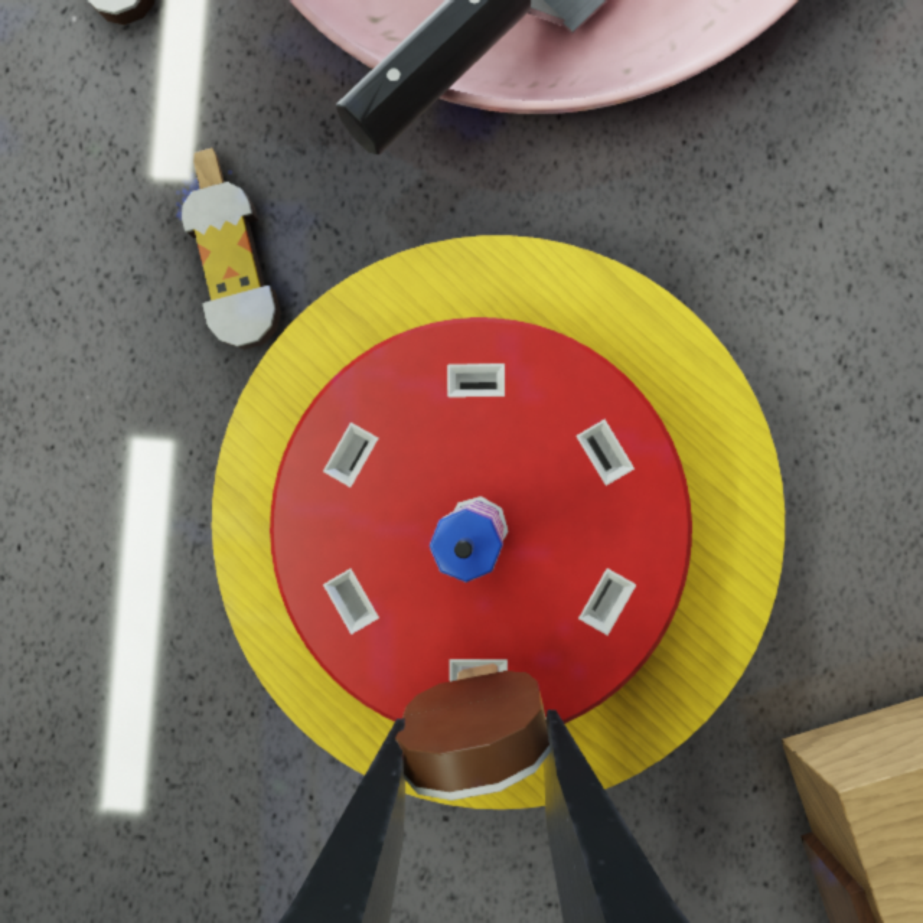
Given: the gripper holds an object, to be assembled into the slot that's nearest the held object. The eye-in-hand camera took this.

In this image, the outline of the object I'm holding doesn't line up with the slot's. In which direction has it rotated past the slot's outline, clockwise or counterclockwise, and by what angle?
Counterclockwise, 11.7°.
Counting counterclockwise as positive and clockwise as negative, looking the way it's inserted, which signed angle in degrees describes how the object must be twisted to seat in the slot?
-11.7°
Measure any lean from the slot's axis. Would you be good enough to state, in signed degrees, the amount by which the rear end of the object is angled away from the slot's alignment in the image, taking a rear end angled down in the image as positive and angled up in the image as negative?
+4.8°
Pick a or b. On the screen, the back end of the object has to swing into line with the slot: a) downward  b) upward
b
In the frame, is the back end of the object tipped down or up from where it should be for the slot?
down
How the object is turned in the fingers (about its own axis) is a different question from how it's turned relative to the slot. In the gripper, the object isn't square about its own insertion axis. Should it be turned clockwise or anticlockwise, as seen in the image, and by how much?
clockwise, 12.8°
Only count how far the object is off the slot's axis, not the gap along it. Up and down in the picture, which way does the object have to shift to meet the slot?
Down
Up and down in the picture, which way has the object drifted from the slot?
Up
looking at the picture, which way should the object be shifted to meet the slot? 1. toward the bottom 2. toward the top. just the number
1
